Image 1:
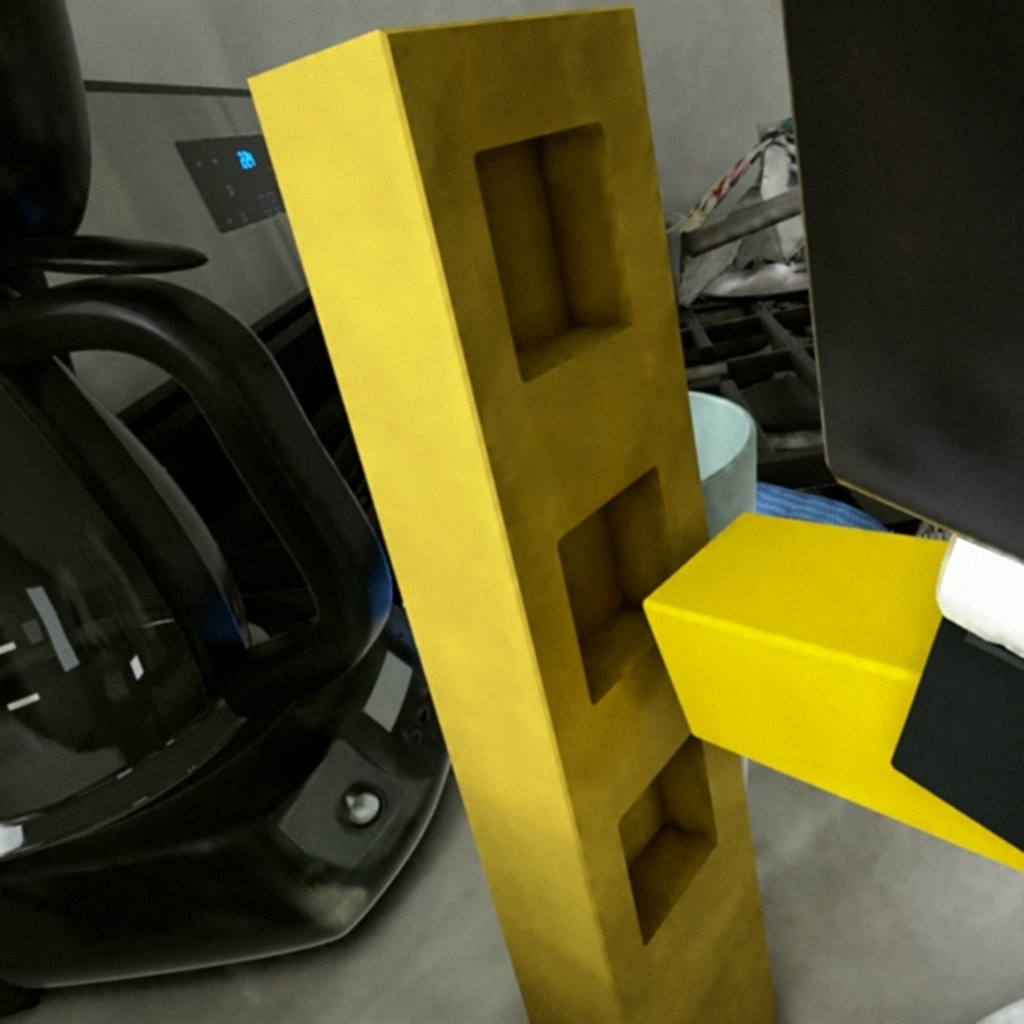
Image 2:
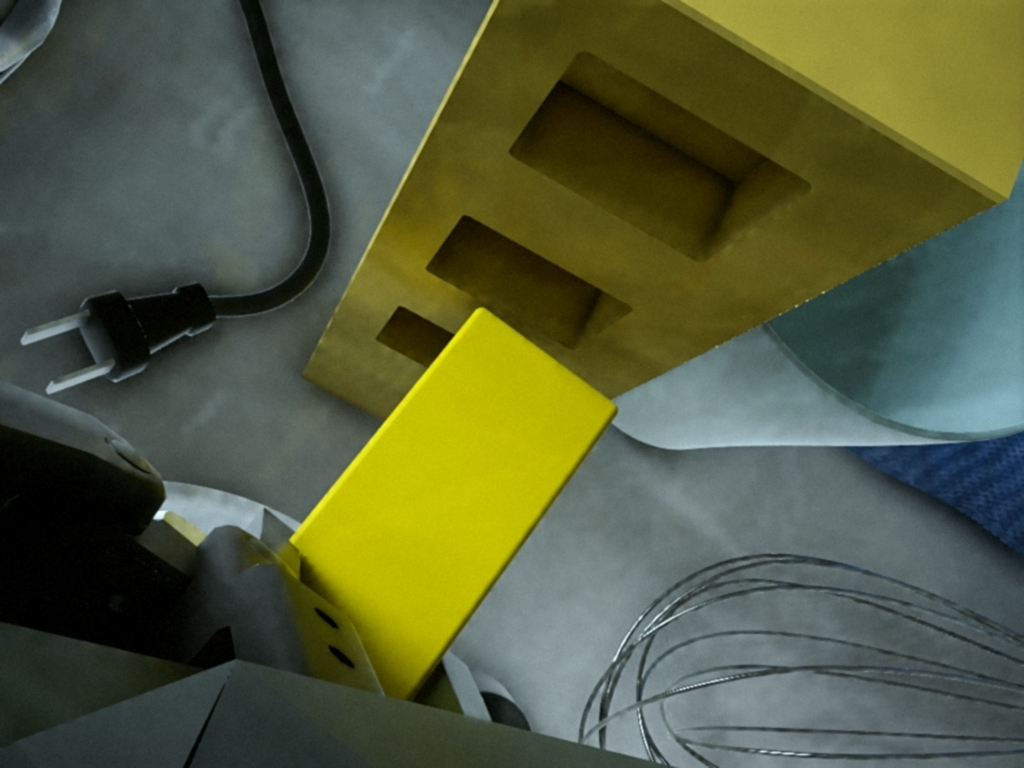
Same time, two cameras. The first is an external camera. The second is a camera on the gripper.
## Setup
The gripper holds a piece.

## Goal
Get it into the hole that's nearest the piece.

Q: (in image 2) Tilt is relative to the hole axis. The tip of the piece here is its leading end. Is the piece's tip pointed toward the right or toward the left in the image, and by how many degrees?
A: Toward the right, 11°
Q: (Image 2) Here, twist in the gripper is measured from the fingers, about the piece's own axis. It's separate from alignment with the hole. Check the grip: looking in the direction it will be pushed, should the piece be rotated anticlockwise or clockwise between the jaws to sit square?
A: It should be rotated clockwise between the jaws.
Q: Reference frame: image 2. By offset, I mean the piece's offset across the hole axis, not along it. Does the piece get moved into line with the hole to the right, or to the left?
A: left
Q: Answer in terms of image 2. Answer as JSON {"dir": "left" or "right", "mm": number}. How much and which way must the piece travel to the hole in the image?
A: {"dir": "left", "mm": 8}
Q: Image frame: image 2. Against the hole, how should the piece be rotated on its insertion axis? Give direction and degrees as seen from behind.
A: Clockwise 8°
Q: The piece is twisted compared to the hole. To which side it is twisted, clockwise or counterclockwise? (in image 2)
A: Counterclockwise
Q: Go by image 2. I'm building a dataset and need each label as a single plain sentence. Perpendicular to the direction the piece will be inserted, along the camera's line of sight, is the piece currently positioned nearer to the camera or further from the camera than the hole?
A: It is positioned further from the camera.
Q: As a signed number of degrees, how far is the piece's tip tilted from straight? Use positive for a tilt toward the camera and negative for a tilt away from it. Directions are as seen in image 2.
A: -6°
